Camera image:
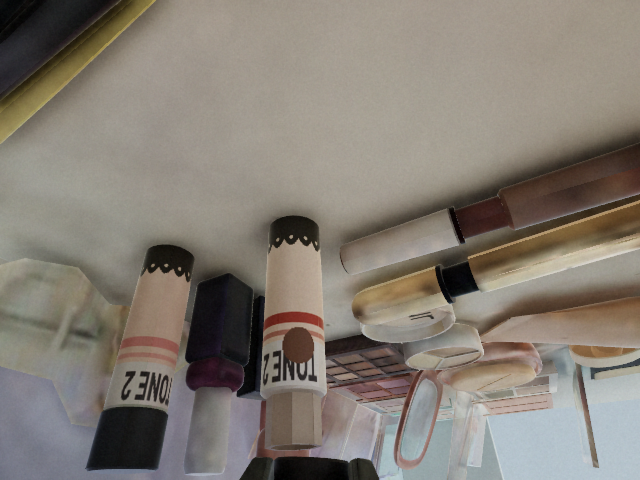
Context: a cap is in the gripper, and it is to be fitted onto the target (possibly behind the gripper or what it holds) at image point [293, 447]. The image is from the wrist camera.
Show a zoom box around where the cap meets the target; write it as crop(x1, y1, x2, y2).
crop(240, 310, 410, 480)
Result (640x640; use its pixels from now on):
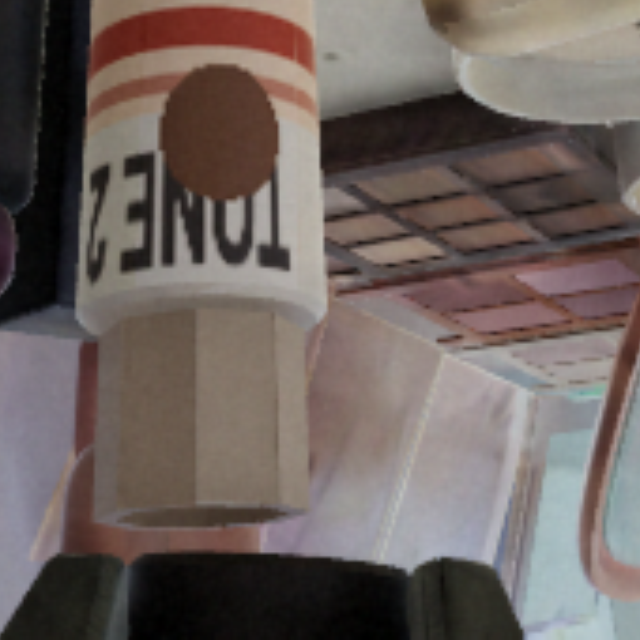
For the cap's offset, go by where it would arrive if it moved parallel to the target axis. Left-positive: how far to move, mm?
5 mm
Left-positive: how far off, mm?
-5 mm
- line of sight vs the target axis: 84°
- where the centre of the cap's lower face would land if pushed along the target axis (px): (271, 511)
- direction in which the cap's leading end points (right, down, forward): [0.04, -0.83, 0.56]
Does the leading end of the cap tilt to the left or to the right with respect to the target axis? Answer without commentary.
right
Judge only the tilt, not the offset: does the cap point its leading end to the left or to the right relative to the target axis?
right
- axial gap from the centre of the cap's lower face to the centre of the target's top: 3 mm
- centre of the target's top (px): (201, 517)
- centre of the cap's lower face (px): (272, 564)
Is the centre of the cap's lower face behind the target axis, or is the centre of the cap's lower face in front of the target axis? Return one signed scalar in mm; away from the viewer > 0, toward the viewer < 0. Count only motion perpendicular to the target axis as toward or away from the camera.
-2
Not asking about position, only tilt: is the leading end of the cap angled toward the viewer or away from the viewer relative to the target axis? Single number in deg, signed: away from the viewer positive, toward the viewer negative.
-1
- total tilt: 5°
